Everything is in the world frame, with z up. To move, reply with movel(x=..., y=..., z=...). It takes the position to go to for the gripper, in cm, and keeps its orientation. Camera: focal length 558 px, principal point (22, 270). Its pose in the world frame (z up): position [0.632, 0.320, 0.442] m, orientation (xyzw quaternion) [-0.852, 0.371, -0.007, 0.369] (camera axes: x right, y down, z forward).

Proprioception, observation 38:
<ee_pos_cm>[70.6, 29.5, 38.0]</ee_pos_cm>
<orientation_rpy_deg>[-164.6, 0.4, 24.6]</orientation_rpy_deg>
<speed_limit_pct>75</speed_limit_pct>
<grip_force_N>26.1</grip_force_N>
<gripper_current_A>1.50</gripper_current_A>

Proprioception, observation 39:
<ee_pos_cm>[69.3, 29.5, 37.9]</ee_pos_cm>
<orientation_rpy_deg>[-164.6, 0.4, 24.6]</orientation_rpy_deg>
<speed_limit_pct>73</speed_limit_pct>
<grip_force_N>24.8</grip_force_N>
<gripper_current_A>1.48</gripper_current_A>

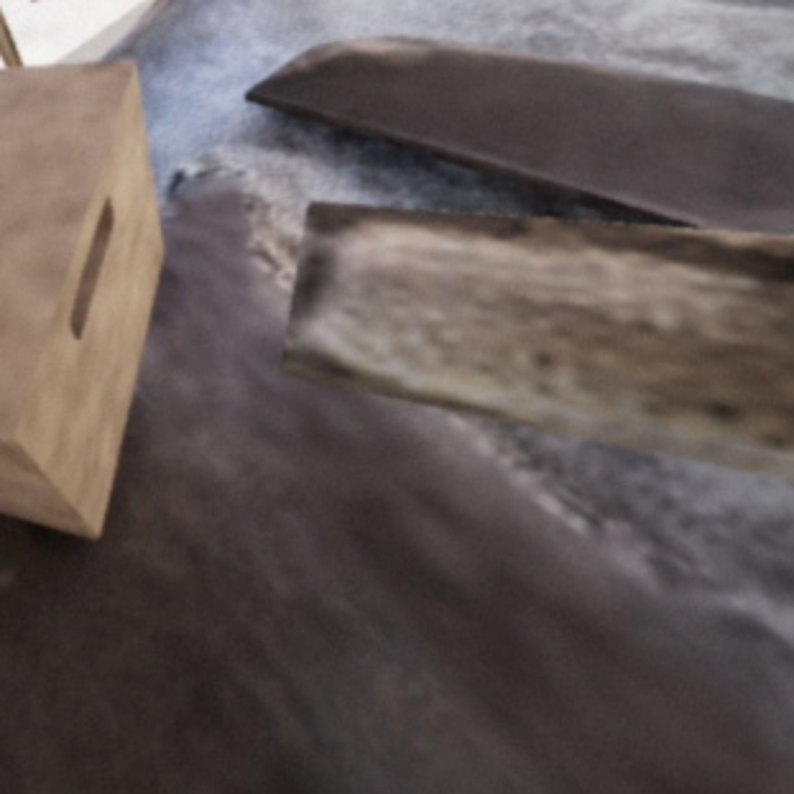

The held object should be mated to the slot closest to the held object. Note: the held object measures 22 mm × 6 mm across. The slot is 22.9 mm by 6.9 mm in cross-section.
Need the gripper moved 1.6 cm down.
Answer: movel(x=69.3, y=29.5, z=36.3)
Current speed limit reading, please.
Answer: 73%
